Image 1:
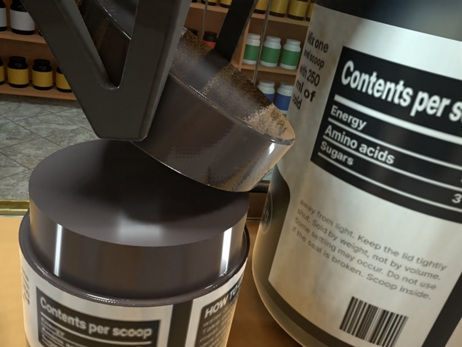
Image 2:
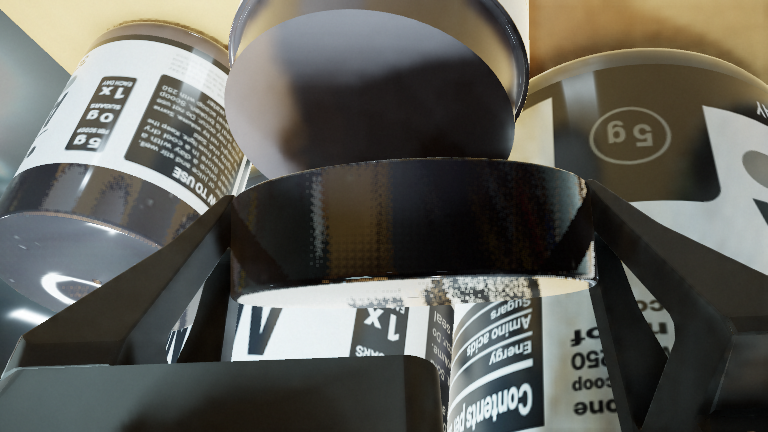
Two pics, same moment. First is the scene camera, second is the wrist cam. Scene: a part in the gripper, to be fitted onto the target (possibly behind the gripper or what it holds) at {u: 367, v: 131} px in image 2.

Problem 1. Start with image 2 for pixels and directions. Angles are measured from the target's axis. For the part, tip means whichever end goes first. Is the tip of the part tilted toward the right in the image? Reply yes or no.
no
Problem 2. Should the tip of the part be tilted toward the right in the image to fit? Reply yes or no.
yes
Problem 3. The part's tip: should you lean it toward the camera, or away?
away
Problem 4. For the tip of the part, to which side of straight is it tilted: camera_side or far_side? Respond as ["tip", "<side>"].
["tip", "camera_side"]
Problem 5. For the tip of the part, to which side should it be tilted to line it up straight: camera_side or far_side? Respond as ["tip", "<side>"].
["tip", "far_side"]
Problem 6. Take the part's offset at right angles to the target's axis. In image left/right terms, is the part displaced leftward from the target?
No
